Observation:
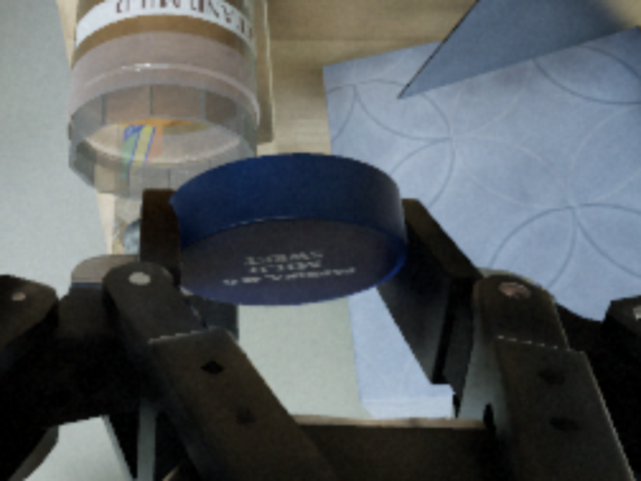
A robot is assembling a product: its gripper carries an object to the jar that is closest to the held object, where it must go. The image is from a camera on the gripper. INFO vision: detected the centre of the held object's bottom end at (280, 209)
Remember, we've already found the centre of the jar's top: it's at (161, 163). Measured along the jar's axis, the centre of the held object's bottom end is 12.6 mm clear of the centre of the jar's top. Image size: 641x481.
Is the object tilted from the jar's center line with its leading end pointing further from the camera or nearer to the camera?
further

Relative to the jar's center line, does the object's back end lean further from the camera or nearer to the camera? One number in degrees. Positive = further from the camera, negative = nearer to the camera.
-2

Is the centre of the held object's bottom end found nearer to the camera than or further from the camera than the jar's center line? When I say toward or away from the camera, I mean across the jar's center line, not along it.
nearer

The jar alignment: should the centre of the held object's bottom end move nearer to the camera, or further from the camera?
further

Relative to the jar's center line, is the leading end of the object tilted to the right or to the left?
left

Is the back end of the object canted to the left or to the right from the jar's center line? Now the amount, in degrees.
2° right

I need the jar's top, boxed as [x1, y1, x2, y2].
[68, 114, 256, 202]

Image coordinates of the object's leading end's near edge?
(288, 151)

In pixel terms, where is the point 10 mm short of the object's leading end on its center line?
(285, 253)

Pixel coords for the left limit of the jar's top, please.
(68, 165)

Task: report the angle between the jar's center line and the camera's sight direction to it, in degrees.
62

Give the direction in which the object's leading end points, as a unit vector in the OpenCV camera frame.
[0.00, -0.85, 0.52]

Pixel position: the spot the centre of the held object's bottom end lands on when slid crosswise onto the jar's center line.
(160, 215)

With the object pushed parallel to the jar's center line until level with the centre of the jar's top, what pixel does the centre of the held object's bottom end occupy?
(277, 156)
